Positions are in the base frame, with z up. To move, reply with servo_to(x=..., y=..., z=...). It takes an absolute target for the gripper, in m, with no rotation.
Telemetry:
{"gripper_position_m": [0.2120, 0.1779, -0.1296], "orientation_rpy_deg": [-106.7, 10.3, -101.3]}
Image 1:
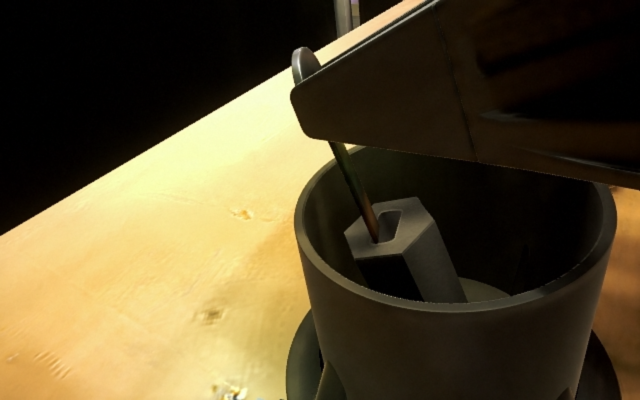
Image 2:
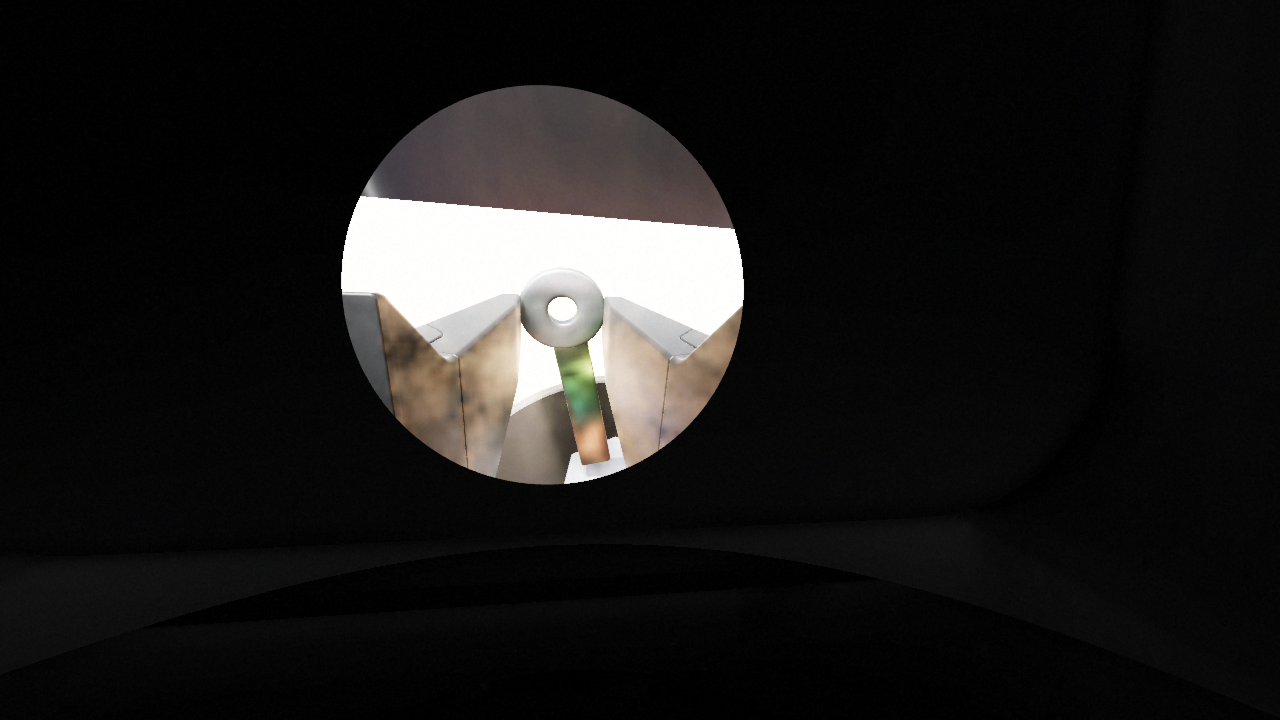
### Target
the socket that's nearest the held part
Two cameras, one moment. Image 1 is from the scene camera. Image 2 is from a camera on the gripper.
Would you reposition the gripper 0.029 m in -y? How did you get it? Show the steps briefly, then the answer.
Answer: Now at [0.2120, 0.1779, -0.1296]
Move by [0.0000, -0.0290, 0.0000]
x: 0.2120 + 0.0000 = 0.2120
y: 0.1779 - 0.0290 = 0.1489
z: -0.1296 + 0.0000 = -0.1296
Answer: servo_to(x=0.2120, y=0.1489, z=-0.1296)
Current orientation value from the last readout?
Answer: [-106.7, 10.3, -101.3]
